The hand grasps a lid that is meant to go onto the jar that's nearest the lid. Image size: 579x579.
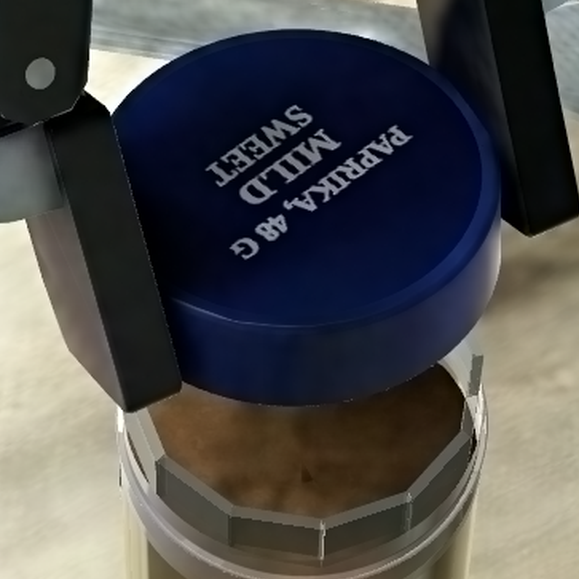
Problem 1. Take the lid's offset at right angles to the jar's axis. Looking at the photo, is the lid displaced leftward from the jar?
Yes

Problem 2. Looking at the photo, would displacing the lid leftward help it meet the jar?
No

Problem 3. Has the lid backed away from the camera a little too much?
Yes

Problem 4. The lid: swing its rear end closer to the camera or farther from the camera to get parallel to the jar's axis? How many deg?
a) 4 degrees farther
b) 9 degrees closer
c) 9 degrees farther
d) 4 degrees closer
b

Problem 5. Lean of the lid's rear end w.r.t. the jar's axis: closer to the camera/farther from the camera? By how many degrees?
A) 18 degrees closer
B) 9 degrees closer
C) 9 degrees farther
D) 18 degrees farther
C

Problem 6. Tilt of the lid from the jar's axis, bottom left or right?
Right
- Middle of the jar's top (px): (305, 369)
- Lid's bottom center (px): (296, 247)
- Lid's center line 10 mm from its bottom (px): (296, 190)
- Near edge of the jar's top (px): (296, 528)
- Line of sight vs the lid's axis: 41 degrees
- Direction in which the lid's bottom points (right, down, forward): [-0.02, 0.70, 0.72]
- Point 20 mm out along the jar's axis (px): (310, 280)
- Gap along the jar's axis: 6.9 mm
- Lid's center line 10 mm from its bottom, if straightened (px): (299, 201)
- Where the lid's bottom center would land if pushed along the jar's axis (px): (295, 277)
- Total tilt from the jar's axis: 9 degrees
